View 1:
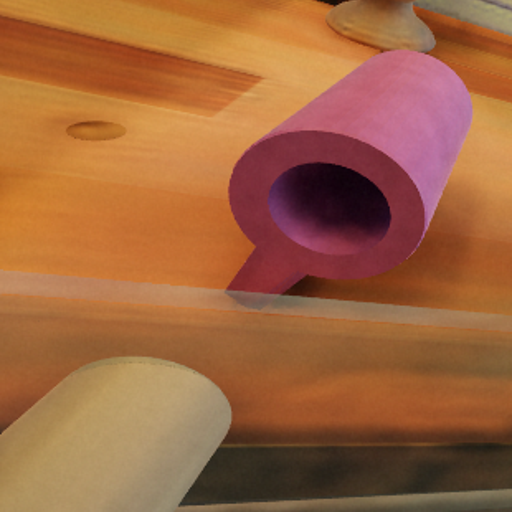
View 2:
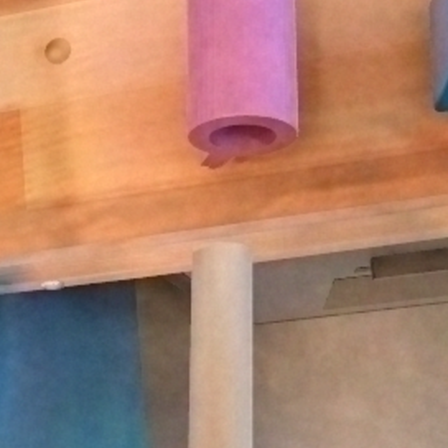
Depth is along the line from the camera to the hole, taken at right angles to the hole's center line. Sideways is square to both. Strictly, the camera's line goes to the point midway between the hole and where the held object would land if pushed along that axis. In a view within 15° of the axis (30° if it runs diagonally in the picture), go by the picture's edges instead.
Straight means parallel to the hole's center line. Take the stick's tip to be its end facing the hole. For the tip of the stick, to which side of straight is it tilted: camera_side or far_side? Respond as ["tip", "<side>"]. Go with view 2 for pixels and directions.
["tip", "far_side"]
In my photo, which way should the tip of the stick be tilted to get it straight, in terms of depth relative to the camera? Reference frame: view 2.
Toward the camera
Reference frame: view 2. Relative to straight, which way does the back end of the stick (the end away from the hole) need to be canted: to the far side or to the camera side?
Far side
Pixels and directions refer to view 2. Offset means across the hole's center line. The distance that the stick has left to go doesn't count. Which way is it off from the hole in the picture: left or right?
Left
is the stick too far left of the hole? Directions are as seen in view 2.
yes
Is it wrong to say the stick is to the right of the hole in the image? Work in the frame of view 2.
Yes
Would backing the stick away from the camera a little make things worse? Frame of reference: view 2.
Yes
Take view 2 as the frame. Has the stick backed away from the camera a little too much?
Yes
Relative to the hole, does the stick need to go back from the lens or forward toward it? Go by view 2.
Forward toward the lens, 11.0 mm.
